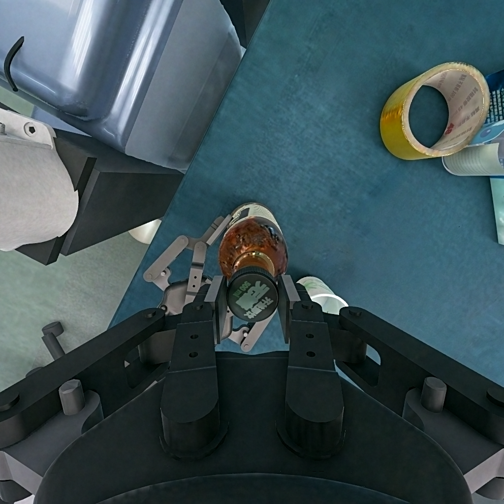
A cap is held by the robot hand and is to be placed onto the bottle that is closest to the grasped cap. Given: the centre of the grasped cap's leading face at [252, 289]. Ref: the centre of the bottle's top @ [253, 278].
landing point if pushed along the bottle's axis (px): [253, 275]
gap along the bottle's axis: 24.8 mm
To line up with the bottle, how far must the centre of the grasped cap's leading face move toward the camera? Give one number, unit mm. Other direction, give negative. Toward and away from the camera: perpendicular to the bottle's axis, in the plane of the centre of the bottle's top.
-2.5
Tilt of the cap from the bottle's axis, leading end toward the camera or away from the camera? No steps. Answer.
away
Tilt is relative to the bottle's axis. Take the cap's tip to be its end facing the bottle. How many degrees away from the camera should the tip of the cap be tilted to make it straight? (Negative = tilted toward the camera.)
-6.9°
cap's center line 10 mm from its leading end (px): [252, 294]
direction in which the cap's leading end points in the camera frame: [0.00, -0.16, 0.99]
